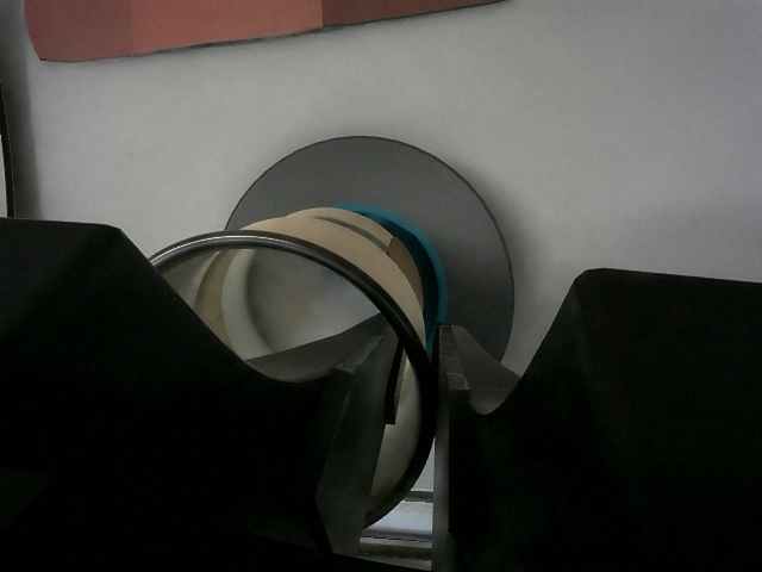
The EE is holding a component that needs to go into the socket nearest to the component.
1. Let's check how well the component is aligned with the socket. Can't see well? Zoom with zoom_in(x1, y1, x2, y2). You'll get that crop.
zoom_in(180, 80, 560, 460)
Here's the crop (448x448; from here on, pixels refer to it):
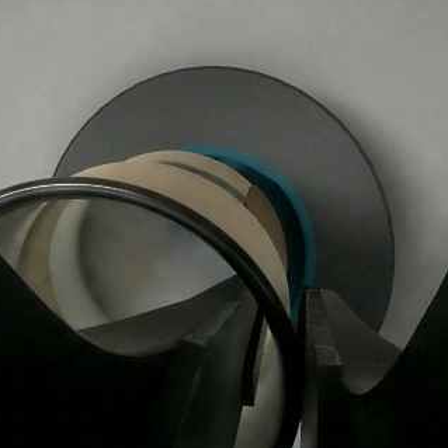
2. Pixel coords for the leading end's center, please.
(178, 253)
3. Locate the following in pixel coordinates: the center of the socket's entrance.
(201, 255)
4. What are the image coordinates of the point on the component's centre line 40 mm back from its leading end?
(146, 302)
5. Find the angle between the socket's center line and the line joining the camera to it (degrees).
19°
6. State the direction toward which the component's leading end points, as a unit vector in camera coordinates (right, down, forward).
[0.11, -0.29, 0.95]
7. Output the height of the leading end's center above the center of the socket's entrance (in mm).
13.0 mm
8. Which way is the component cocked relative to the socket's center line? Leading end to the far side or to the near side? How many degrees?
Far side, 5°
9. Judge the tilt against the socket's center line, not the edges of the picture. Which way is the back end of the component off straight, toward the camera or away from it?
Toward the camera, by 5°.
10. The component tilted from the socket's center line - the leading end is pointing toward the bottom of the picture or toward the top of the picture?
Up
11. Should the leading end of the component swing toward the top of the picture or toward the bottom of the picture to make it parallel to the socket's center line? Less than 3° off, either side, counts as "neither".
Down
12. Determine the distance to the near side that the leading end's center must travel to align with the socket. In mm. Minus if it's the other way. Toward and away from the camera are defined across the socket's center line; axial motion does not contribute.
3.2
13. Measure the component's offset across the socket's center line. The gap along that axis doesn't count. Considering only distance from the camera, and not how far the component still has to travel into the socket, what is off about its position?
It is too far from the camera
